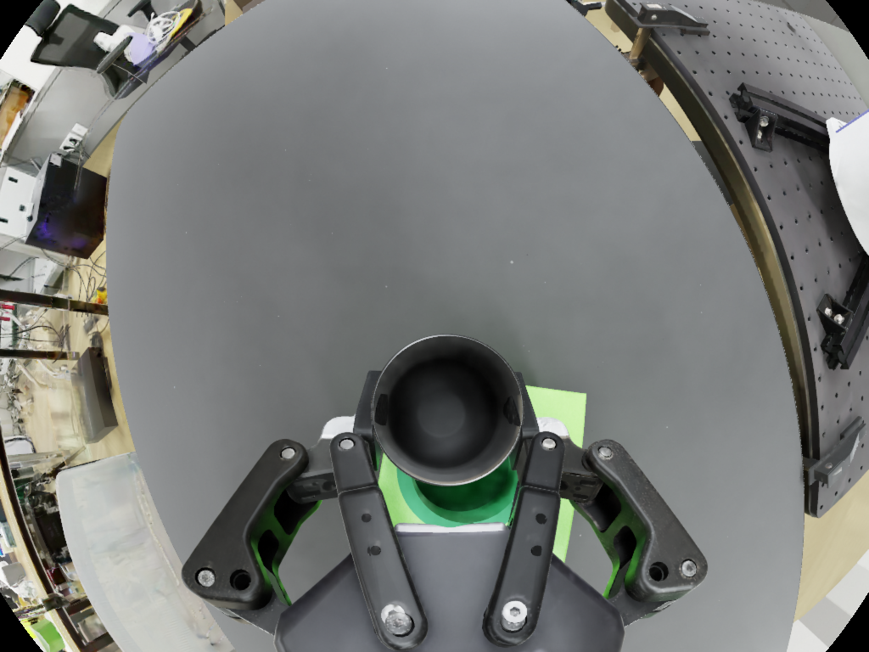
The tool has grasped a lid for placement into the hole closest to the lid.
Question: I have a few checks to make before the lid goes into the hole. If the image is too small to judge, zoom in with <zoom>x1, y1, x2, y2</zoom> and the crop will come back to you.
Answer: <zoom>260, 200, 650, 590</zoom>
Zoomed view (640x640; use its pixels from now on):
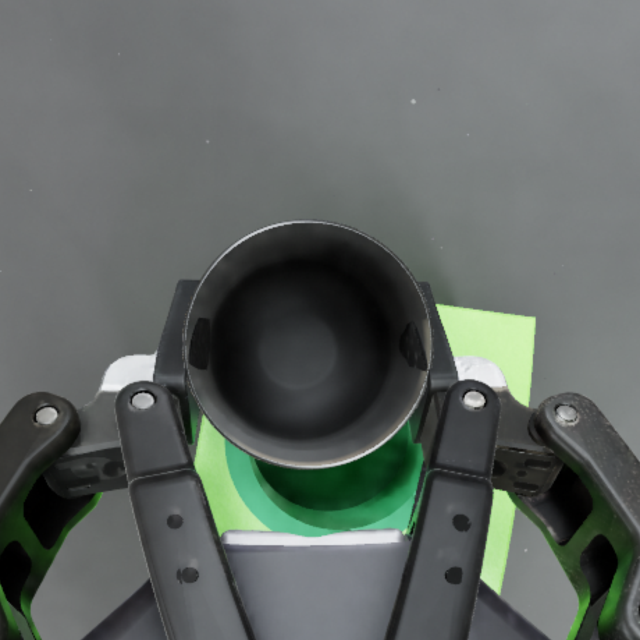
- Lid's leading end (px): [297, 350]
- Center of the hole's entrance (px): [342, 439]
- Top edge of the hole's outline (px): [341, 347]
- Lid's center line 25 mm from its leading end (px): [302, 347]
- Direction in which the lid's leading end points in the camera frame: [-0.03, 0.28, 0.96]
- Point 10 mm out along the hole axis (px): [347, 441]
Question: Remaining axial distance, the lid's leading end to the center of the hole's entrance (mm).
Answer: Unclear from nearly end-on: roughly 0 to 17 mm. A look from the side would help.
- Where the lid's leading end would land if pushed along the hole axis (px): [297, 351]
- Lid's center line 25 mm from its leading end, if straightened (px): [303, 342]
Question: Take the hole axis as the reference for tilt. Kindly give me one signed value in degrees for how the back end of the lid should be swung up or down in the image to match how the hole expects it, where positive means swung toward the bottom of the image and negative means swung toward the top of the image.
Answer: -3.5°
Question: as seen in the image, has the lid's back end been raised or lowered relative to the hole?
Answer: it's been lowered.
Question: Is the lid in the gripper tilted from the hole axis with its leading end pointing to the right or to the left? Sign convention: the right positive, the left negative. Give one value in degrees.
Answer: 0.6
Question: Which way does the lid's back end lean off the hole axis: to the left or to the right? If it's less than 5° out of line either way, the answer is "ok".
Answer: ok
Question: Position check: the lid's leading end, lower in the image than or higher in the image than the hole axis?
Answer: Higher
